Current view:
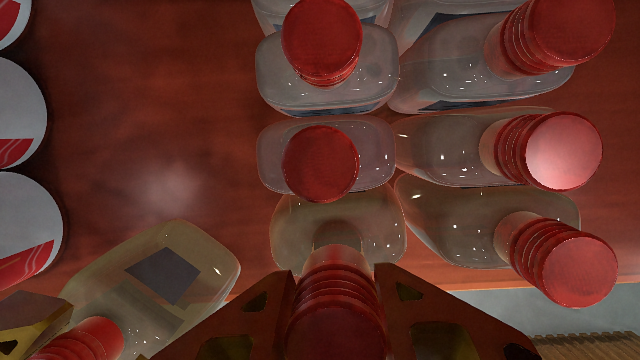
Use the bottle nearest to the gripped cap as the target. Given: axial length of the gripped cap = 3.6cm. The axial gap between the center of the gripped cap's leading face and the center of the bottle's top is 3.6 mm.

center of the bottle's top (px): (337,272)
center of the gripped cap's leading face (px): (336,275)
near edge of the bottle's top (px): (337,243)
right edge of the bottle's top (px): (367,272)
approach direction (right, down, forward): [0.05, -0.12, 0.99]
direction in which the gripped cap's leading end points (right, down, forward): [0.05, -0.20, 0.98]
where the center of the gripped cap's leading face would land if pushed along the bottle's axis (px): (336,271)
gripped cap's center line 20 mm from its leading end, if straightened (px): (336,304)
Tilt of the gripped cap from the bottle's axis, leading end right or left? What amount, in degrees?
0°
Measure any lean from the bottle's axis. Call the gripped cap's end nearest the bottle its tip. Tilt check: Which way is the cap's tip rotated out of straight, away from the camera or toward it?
The tip is rotated 5° toward the camera.
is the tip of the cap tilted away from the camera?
no
